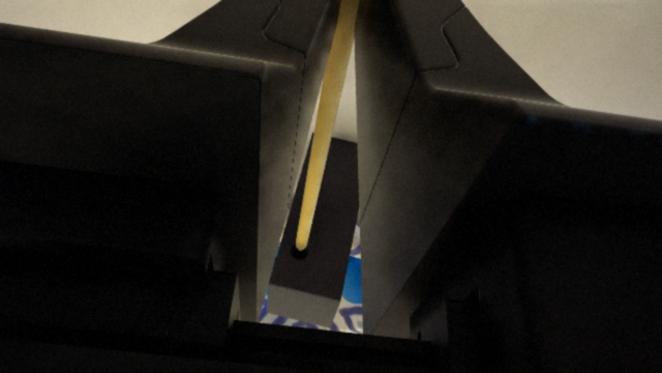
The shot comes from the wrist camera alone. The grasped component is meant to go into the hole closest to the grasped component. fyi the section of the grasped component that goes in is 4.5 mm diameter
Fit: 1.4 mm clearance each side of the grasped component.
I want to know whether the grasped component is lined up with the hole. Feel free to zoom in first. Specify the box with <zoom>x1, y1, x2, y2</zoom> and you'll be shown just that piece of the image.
<zoom>240, 180, 350, 290</zoom>
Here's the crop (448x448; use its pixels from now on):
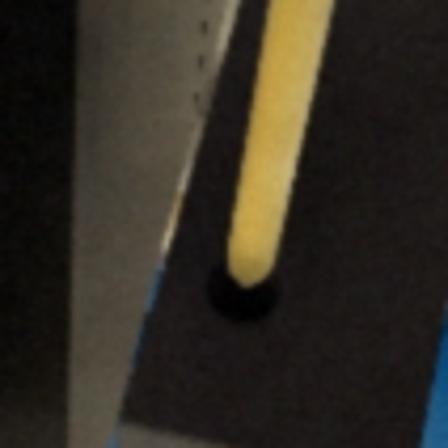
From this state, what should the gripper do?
Swing the grasped component's rear end 5° to the far side, pivoting on its leading end. Then slide it straight in.
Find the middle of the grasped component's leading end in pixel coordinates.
(246, 279)
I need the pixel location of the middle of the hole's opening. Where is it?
(243, 288)
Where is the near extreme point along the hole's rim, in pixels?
(237, 321)
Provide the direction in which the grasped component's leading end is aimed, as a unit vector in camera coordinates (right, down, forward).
[-0.13, 0.48, 0.87]
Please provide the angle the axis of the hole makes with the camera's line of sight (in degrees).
26
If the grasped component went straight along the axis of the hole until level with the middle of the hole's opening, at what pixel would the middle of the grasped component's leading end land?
(245, 284)
